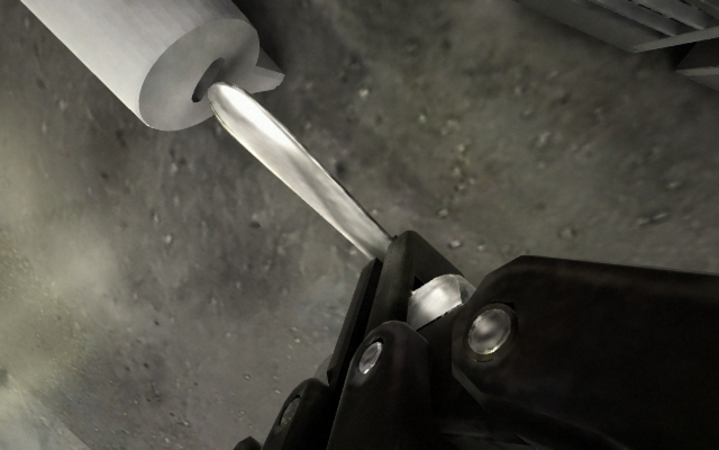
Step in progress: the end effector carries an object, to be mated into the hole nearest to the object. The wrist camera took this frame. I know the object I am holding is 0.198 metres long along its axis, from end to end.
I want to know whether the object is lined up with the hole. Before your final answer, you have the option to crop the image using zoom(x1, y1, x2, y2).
zoom(170, 20, 370, 220)
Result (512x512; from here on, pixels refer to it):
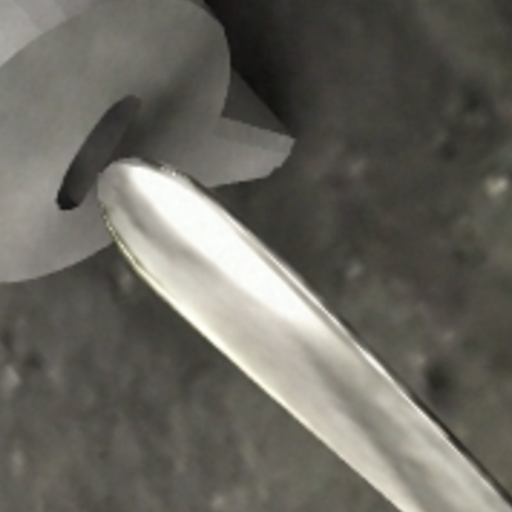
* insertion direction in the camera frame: [-0.68, -0.72, -0.14]
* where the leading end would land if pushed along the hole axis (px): (98,166)
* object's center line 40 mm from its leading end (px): (407,452)
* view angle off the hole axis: 63 degrees
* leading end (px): (106,175)
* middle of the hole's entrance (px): (93,155)
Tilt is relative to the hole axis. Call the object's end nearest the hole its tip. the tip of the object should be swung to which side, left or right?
right
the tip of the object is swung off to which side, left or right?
left
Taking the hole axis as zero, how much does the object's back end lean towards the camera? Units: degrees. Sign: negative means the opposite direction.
+2
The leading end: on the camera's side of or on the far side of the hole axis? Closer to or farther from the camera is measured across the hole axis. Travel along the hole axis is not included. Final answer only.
far side
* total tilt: 4 degrees
